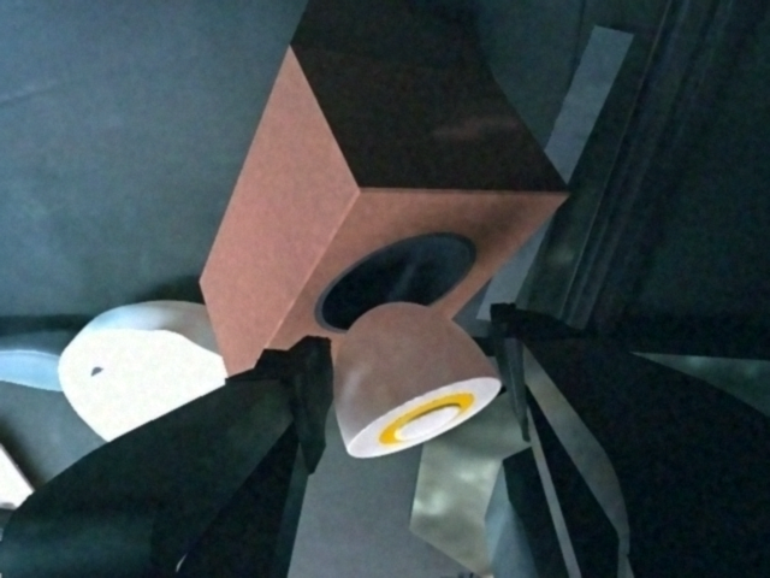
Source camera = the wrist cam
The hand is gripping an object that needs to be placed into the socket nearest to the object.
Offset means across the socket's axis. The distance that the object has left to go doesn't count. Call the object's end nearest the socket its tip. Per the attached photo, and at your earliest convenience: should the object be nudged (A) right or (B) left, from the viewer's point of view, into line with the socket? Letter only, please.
A
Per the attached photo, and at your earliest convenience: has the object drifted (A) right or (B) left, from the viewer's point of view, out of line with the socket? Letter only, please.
B
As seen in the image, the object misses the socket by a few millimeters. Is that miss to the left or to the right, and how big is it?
To the left, 7 mm
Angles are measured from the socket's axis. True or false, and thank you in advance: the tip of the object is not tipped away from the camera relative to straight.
False
